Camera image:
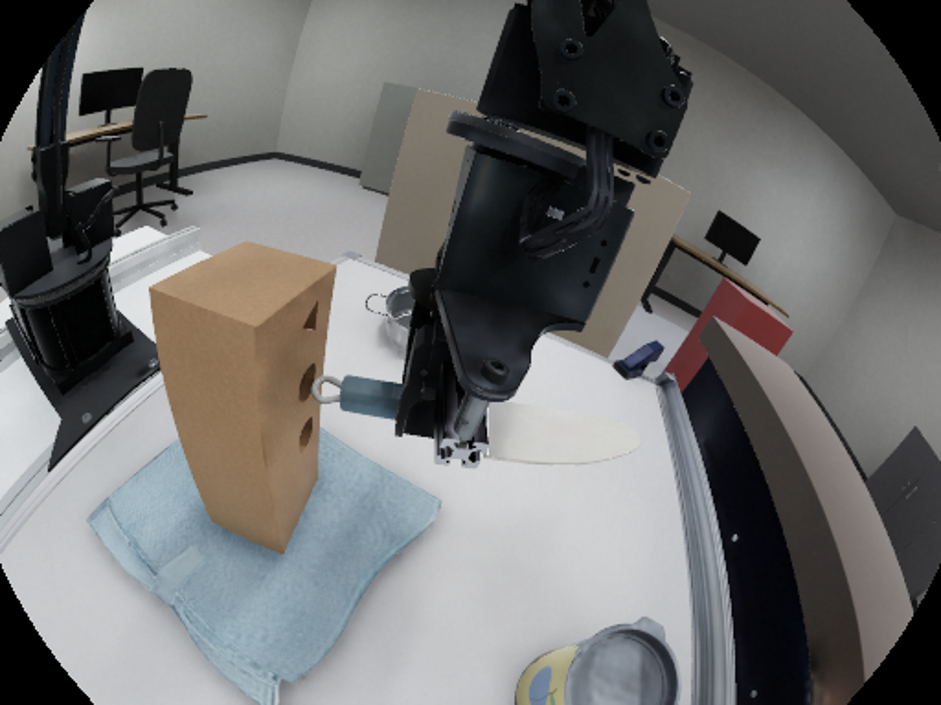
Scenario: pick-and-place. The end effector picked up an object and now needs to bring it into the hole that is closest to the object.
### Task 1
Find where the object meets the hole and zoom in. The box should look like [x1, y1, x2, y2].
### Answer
[260, 300, 450, 490]
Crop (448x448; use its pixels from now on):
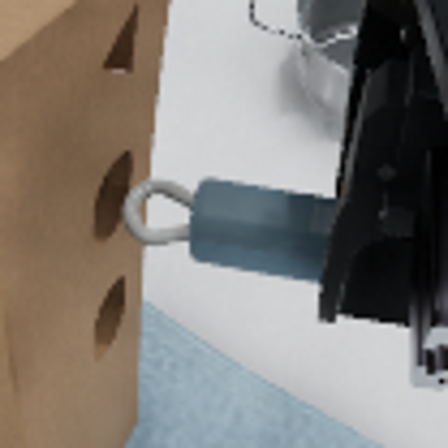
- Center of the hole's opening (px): (112, 199)
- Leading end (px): (123, 204)
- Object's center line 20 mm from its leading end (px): (236, 226)
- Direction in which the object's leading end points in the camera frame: [-0.96, -0.18, -0.21]
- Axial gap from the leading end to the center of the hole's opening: 0.0021 m
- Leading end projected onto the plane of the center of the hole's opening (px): (112, 200)
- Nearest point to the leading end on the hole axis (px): (123, 203)
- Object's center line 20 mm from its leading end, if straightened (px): (232, 241)
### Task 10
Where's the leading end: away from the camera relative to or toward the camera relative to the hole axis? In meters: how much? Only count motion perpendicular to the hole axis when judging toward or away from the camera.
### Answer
Can't tell exactly from this view: somewhere between 0.0090 m toward and 0.0020 m away. A closer look or another angle would help.
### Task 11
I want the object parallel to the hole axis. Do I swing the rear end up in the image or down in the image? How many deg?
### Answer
7.7 degrees down
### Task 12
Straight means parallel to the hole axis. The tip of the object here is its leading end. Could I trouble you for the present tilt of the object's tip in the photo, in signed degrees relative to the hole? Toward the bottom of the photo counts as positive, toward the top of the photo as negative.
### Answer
+7.7°
